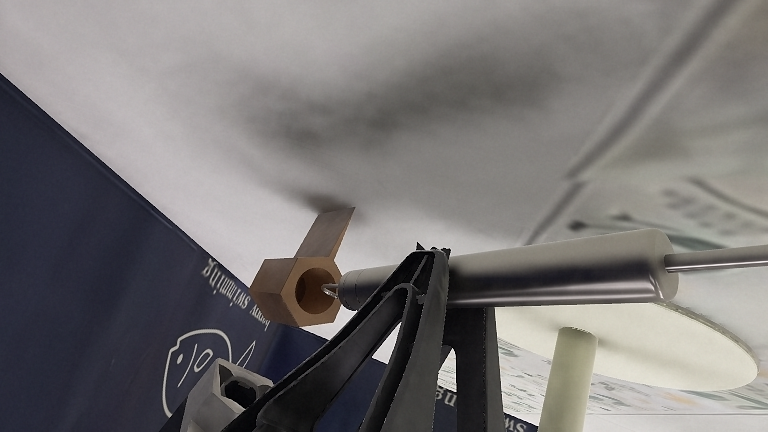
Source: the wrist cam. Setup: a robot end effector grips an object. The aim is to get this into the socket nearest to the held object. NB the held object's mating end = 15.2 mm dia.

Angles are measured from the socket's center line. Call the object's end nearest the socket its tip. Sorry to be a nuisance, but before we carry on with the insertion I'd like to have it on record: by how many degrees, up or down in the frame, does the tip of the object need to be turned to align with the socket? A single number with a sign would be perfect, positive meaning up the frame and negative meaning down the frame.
+6°

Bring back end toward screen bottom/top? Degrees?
Toward screen bottom, 6°

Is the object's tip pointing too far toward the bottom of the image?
Yes

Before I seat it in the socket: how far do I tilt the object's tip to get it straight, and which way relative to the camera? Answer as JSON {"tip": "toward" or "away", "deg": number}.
{"tip": "away", "deg": 4}
